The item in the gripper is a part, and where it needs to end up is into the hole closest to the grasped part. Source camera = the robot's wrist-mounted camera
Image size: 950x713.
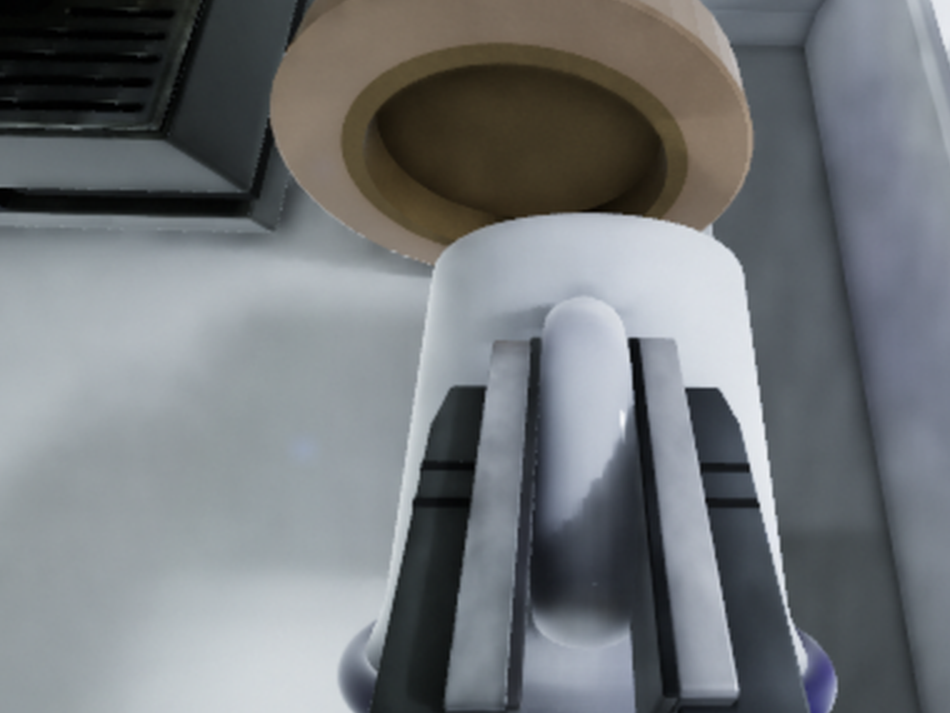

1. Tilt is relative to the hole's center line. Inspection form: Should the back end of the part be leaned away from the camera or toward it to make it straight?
The back end should be leaned 9.3° toward the camera.
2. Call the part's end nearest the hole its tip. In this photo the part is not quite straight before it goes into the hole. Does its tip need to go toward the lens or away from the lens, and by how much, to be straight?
Away from the lens, 9.3°
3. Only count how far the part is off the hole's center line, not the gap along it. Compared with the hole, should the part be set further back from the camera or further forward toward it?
Further forward
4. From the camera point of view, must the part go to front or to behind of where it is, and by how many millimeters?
To front, 11 mm
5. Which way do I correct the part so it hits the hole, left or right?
left
